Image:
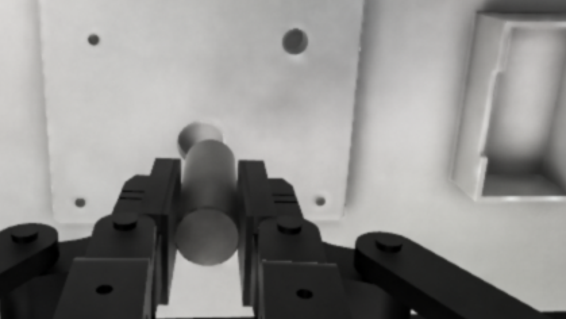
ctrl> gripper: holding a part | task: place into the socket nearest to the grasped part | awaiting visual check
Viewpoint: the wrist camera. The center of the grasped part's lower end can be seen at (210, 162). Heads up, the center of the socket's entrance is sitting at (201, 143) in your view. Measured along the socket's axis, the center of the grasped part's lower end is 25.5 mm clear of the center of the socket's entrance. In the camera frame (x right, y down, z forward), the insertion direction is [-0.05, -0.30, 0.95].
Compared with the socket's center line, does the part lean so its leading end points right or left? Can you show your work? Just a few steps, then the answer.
Leading end at (210, 162)
30 mm back along its center line: (208, 202)
If it were straight, that would be at (215, 204)
The difference has a component of 6.6 px left
At about 3.67 px/mm, that's 6.6 / 3.67 = 1.8 mm
Its back end leans asin(1.8 / 30) = 3° that way, so its leading end points right
Answer: right
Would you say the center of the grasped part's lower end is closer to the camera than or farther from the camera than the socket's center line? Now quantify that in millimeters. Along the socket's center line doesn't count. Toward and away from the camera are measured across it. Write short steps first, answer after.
Leading end at (210, 162), socket at (201, 143)
Gap along the axis ≈ 25.5 mm
Pushed straight in, it lands at (206, 136)
Its miss has a component of 6.7 px closer to the camera
Scale that way ≈ 2.59 px/mm
Offset = 6.7 / 2.59 = 2.6 mm
Answer: closer, 2.6 mm
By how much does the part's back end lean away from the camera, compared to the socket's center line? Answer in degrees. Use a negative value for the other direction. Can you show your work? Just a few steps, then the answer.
If it were straight, the part would be seen about 22° from end-on
It's seen about 21° from end-on
Its back end leans 22 - 21 = 1° closer to the camera, so its leading end points farther from the camera
Answer: -1
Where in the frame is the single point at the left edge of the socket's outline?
(177, 146)
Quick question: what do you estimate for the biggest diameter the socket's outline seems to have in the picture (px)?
47 px
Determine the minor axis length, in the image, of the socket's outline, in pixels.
44 px
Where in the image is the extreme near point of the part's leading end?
(207, 139)
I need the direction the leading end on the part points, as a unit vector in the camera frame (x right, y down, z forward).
[0.01, -0.29, 0.96]
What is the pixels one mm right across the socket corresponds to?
2.7
